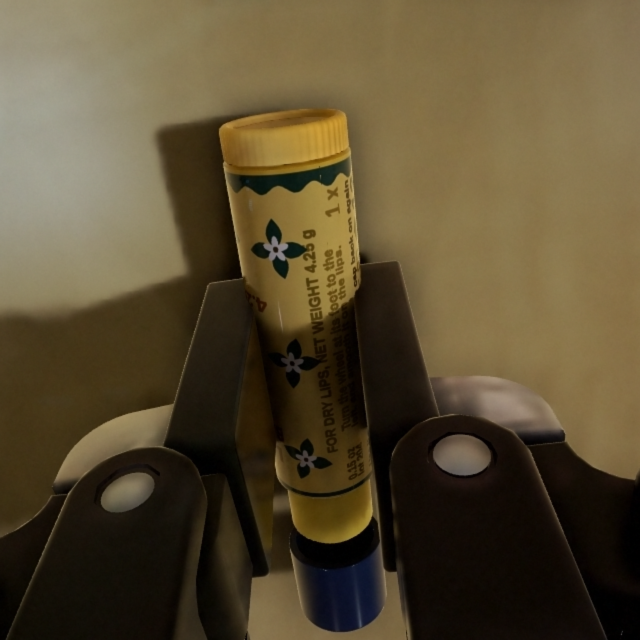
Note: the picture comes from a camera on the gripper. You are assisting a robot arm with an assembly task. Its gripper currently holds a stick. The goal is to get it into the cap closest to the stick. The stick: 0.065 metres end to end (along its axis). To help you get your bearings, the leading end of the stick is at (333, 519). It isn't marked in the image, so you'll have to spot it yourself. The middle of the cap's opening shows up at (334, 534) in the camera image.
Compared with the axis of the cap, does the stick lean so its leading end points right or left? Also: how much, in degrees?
0°
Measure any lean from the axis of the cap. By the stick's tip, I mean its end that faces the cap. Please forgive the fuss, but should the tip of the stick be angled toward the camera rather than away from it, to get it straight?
Yes
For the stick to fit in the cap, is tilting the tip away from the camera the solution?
No
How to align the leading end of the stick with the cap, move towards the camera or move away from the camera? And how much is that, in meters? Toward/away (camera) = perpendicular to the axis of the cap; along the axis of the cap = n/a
0.000 m
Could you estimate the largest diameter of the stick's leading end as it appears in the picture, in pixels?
79
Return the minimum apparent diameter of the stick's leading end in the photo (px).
57
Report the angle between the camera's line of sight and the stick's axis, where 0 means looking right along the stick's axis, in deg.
46
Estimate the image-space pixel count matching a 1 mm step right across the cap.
5.8
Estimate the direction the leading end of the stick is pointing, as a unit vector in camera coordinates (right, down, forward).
[0.11, 0.90, 0.43]
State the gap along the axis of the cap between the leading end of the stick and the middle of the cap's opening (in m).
0.004
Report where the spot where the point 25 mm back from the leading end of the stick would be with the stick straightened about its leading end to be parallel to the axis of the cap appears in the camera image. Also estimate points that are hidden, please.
(314, 388)
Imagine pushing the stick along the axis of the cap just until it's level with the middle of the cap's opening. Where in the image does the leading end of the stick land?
(335, 536)
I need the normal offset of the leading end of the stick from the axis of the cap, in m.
0.000
